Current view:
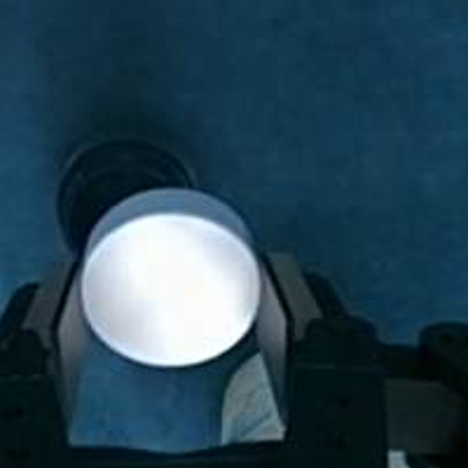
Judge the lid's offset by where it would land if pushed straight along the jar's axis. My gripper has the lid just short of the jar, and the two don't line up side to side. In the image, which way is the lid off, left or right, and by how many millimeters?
Right, 12 mm

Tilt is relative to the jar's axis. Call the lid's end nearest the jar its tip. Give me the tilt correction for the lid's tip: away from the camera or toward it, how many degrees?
Away from the camera, 4°

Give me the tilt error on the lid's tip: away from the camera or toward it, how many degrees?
Toward the camera, 4°

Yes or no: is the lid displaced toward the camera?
Yes

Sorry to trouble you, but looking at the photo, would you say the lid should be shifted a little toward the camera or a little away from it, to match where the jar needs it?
away

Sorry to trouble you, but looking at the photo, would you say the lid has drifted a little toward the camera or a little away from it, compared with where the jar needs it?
toward
